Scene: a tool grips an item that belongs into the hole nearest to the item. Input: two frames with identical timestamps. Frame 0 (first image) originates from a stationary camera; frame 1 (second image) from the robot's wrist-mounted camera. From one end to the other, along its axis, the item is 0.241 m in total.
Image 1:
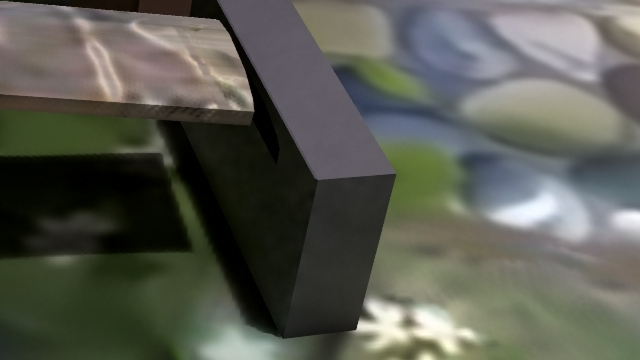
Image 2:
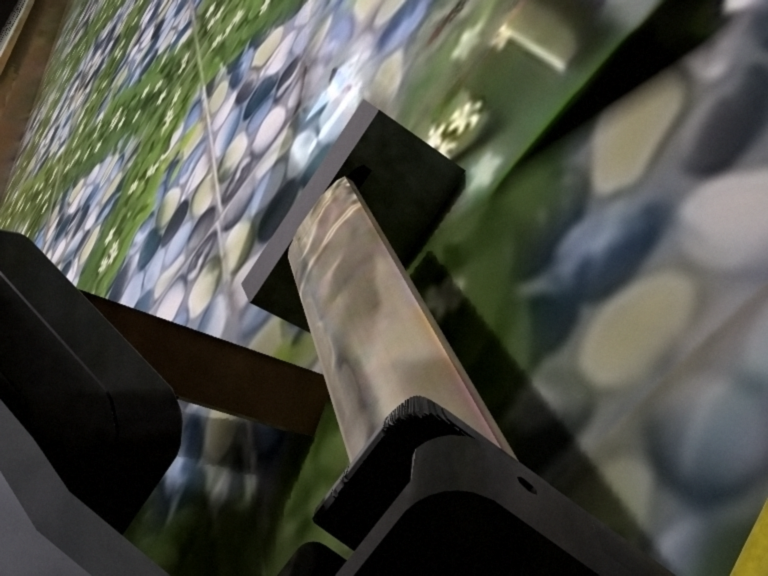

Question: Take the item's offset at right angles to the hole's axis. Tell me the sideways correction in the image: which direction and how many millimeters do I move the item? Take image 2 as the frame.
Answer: Right, 10.1 mm

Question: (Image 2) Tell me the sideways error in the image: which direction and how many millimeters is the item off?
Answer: Left, 10.1 mm

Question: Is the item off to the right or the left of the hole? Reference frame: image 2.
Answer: It's off to the left.

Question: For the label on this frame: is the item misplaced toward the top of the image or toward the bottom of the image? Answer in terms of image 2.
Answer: Bottom

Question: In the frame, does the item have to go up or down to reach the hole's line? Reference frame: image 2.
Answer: It has to go up in the frame.

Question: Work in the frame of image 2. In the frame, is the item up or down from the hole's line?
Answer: It's down from the line in the frame.

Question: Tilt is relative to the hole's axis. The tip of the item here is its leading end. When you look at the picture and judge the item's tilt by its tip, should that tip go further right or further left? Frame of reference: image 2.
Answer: The tip should go further left.

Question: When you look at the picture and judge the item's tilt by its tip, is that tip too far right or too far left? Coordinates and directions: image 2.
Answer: The tip is too far right.

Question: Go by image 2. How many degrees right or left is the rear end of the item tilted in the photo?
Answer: 6.9° left.
